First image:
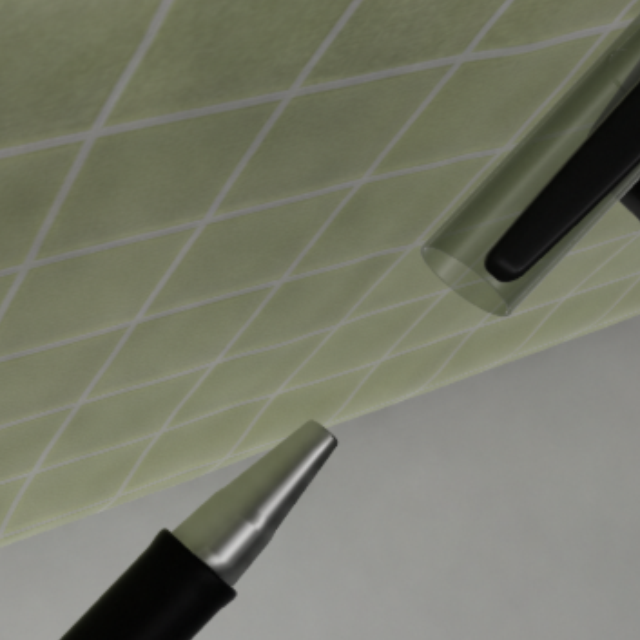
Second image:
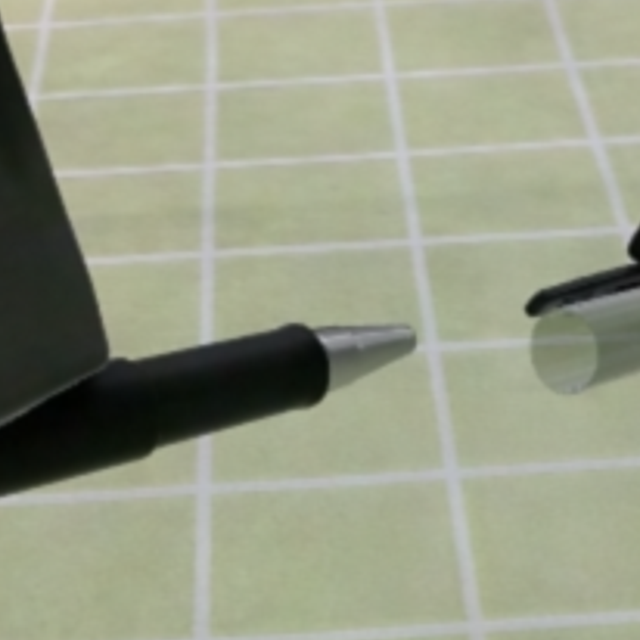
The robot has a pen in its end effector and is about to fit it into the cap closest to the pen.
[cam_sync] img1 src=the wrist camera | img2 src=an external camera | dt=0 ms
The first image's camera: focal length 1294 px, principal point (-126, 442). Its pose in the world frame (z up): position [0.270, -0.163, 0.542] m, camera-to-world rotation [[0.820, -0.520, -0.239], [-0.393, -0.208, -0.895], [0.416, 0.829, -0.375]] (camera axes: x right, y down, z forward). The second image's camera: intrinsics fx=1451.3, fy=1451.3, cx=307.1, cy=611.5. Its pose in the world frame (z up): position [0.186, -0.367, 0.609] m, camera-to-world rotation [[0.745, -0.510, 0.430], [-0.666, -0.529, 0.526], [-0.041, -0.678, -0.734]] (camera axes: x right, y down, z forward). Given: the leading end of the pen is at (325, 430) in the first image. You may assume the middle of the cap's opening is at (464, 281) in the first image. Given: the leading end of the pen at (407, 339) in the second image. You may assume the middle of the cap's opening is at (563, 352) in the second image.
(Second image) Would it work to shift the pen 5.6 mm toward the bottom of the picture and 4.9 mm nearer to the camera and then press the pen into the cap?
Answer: Yes. It's already straight, so go ahead.
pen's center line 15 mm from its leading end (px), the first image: (204, 556)
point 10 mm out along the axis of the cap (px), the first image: (385, 364)
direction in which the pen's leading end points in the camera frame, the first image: [0.67, -0.74, -0.11]
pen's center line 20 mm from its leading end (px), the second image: (267, 373)
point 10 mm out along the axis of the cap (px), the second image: (507, 368)
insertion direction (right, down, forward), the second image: [0.72, -0.28, 0.63]
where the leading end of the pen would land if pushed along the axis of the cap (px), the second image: (519, 311)
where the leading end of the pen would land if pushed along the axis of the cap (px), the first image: (481, 264)
